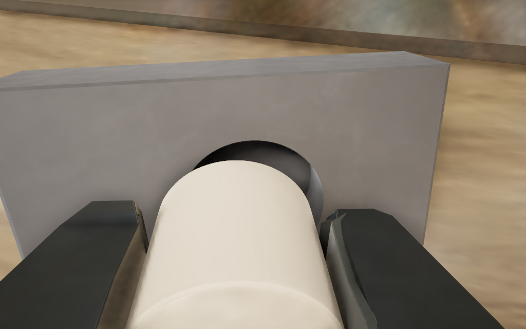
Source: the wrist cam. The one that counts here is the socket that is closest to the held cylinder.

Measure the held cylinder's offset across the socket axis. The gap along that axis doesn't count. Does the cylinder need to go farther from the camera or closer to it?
Farther from the camera, by 2.5 mm.

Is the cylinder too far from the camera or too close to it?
Too close to the camera, by 2.5 mm.

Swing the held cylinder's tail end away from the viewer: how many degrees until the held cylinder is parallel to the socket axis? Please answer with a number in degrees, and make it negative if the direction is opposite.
-5

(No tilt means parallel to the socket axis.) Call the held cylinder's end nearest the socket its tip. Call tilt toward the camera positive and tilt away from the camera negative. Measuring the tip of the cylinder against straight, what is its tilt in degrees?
+5°

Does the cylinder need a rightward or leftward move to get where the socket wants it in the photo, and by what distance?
Rightward, 4.0 mm

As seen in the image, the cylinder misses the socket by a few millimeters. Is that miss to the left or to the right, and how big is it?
To the left, 4.0 mm
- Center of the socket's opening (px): (253, 206)
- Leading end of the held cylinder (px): (235, 225)
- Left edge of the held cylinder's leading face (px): (159, 231)
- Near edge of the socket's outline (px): (248, 138)
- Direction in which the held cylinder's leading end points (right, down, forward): [-0.06, -0.46, 0.88]
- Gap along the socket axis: 11.5 mm
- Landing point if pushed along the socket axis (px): (234, 198)
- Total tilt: 5°
